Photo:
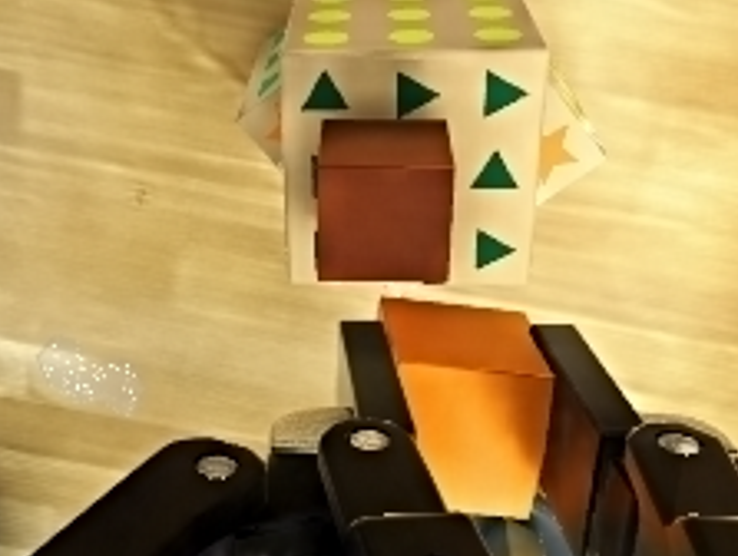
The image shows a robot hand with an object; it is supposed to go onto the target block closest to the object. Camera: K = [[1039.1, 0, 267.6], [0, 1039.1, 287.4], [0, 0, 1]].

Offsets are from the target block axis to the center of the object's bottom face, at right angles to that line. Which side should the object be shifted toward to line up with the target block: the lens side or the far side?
the lens side

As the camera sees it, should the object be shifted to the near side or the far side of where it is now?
the near side

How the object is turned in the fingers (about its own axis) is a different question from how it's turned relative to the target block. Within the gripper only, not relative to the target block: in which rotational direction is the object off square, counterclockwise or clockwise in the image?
Clockwise

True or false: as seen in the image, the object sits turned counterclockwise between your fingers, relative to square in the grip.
False

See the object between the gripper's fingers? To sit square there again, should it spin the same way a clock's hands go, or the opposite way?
It should spin the opposite way to a clock's hands, by 6°.

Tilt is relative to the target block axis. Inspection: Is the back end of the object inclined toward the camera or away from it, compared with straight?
The back end is inclined 7° toward the camera.

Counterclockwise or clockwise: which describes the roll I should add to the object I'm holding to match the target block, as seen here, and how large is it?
Counterclockwise, 9°.

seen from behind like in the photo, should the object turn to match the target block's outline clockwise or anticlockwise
anticlockwise

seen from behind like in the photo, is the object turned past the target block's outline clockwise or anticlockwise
clockwise

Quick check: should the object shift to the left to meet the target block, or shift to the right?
It should shift to the left.

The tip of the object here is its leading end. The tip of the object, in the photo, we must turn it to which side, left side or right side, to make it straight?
right

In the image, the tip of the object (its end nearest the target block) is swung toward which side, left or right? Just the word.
left

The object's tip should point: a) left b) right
b
